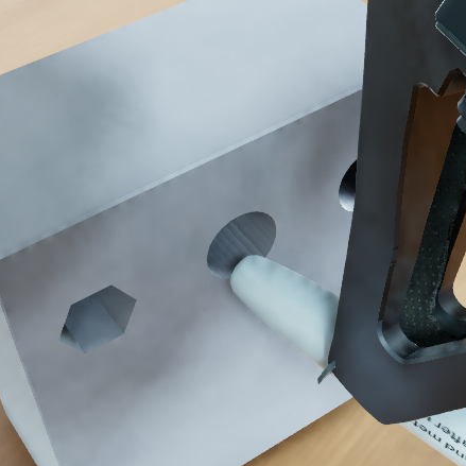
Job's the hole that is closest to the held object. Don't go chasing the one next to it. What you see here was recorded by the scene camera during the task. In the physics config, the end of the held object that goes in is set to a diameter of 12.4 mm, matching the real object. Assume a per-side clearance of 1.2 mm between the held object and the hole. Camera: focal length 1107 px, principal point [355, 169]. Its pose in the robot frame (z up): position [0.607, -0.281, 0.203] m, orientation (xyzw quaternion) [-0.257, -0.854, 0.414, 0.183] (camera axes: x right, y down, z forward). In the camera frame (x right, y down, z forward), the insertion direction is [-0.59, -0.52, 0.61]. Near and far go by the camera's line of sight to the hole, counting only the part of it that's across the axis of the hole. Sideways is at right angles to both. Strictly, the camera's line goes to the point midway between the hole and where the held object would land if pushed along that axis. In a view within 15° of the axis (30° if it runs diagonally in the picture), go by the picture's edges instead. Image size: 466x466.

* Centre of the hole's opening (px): [242, 245]
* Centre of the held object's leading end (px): [240, 269]
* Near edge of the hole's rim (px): [224, 225]
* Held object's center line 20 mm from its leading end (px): [325, 327]
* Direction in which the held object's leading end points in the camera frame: [-0.78, -0.46, 0.42]
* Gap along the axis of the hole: 2.8 mm
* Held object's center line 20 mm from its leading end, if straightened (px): [302, 337]
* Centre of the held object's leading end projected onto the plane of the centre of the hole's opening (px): [232, 261]

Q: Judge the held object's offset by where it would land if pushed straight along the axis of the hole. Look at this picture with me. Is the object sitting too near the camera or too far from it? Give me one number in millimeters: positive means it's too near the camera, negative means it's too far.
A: -1.4 mm

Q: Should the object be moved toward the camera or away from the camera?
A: toward the camera

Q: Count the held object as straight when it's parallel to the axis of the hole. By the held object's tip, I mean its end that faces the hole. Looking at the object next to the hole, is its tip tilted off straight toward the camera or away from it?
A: Its tip is tilted off toward the camera.

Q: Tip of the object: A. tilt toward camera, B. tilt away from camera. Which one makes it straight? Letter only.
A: B

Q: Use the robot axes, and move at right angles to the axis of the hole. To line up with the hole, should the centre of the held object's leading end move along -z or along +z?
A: +z

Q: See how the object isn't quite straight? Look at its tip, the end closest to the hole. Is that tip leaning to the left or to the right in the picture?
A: Left

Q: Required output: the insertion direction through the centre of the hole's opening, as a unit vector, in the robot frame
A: [0.00, -1.00, 0.00]

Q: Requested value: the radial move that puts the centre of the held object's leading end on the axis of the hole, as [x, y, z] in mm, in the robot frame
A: [-1.9, 0.0, 2.9]

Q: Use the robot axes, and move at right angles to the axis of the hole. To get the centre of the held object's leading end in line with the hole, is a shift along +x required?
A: No

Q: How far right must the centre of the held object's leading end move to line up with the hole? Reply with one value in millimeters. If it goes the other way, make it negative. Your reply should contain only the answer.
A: 3.2

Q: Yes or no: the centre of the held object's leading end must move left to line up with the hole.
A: No
